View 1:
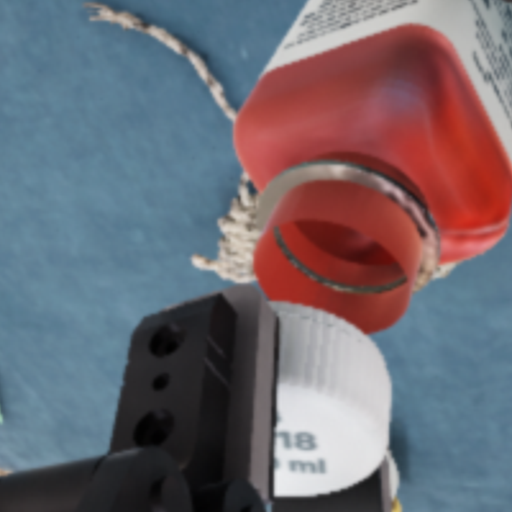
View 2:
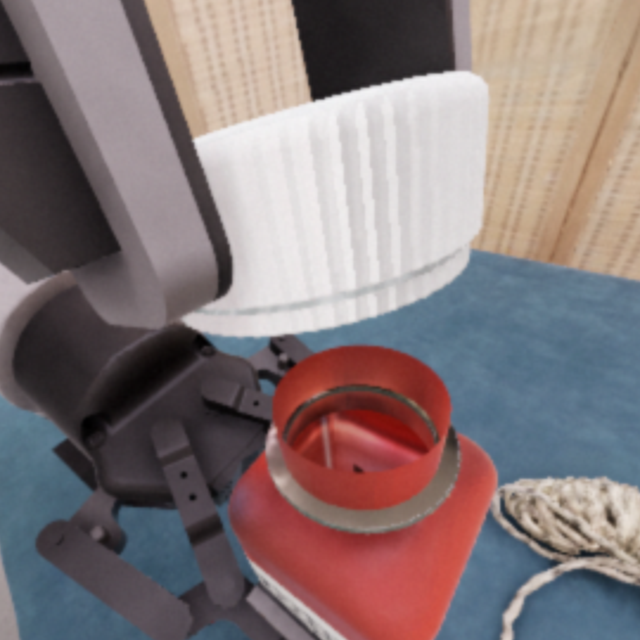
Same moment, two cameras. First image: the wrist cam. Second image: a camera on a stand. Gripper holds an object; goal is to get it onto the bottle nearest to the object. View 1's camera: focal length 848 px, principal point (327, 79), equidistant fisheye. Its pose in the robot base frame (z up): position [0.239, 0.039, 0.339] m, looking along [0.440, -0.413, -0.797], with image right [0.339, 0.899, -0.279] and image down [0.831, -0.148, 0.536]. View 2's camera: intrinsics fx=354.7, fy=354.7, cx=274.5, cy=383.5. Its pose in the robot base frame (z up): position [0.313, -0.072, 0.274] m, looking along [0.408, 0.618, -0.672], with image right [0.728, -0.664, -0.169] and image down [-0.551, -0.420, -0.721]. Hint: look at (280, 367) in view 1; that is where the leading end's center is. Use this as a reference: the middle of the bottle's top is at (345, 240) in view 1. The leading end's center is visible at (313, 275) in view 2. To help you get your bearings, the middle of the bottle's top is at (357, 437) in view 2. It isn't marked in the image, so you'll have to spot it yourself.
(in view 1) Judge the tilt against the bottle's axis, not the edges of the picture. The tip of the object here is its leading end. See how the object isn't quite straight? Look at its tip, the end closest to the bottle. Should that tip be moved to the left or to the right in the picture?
Right

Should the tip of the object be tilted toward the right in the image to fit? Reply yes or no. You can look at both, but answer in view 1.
yes

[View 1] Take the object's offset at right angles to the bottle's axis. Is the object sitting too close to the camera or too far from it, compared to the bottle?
Too close

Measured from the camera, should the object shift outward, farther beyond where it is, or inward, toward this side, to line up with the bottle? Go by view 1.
Outward
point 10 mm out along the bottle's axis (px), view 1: (333, 271)
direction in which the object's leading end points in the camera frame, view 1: [0.08, -0.57, 0.82]
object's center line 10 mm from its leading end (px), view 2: (299, 198)
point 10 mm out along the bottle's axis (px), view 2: (356, 408)
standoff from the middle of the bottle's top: 42.6 mm
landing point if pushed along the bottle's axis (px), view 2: (331, 452)
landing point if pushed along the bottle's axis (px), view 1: (342, 216)

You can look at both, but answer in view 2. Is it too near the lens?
Yes

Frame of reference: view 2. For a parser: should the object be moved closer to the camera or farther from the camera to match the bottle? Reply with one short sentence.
It should be moved farther from the camera.
